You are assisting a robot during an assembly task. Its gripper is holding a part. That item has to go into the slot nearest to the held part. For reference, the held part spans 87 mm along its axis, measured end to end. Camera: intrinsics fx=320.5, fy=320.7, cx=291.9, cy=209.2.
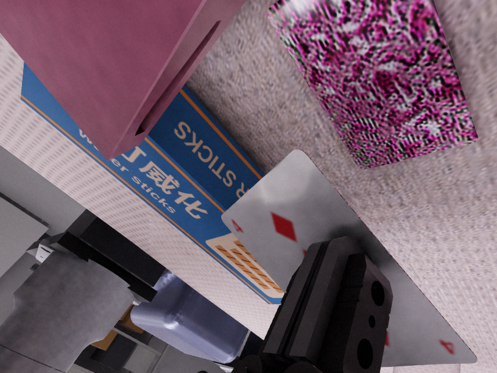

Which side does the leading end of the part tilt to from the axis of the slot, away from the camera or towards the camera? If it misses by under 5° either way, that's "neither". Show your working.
If it were straight, the part would be seen about 96° from end-on
It's seen about 89° from end-on
Its rear end leans 96 - 89 = 7° towards the camera, so its leading end points away from the camera
Answer: away
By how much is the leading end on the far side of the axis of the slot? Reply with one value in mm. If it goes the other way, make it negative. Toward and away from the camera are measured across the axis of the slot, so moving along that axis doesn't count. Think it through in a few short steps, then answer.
Leading end at [251, 188], slot at [167, 91]
Gap along the axis ≈ 38.0 mm
Pushed straight in, it lands at [179, 90]
Its miss has a component of 6.1 px away from the camera
Scale that way ≈ 0.89 px/mm
Offset = 6.1 / 0.89 = 6.9 mm
Answer: 6.9
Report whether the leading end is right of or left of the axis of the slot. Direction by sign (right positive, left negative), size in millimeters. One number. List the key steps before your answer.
Leading end at [251, 188], slot at [167, 91]
Gap along the axis ≈ 38.0 mm
Pushed straight in, it lands at [179, 90]
Its miss has a component of 10.4 px right
Scale that way ≈ 3.29 px/mm
Offset = 10.4 / 3.29 = 3.2 mm
Answer: 3.2
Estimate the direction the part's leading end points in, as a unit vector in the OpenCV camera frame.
[-0.65, -0.75, -0.11]
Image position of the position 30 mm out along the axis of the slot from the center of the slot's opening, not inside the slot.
[229, 175]
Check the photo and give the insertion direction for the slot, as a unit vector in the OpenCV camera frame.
[-0.56, -0.79, -0.23]
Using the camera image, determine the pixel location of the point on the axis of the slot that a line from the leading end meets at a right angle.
[244, 195]
